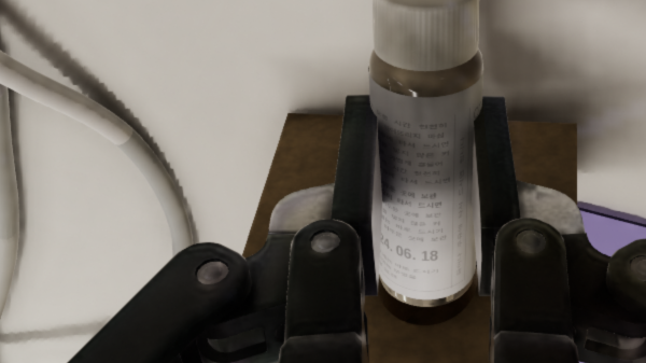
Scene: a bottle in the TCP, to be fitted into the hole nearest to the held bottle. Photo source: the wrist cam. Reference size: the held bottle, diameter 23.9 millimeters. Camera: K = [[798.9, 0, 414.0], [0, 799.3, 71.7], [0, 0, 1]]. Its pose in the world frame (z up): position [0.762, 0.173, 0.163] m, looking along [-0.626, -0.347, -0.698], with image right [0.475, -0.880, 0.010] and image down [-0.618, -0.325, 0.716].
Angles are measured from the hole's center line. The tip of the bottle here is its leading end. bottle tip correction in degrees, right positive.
7
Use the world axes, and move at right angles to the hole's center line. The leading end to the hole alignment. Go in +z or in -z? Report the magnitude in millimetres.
-z, 1.9 mm
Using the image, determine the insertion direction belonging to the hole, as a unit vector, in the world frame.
[-0.83, -0.56, 0.00]
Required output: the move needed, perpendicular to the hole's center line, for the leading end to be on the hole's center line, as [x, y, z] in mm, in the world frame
[-0.2, 0.3, -1.9]
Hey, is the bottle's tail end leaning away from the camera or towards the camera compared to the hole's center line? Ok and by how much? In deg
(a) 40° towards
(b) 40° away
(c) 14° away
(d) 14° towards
c
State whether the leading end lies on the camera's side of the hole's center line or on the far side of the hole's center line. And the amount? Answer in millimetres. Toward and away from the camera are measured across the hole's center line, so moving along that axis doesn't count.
Camera's side, 1.9 mm
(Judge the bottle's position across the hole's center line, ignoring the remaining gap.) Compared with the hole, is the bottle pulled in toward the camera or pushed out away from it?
Pulled in
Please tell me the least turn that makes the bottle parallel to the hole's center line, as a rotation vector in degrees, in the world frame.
[8, -12, 5]
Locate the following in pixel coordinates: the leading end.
(426, 274)
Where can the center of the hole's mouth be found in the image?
(426, 277)
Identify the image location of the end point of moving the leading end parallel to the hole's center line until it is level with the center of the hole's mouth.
(428, 284)
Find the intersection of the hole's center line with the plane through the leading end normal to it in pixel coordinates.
(424, 267)
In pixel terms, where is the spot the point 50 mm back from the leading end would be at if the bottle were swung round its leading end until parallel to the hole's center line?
(403, 146)
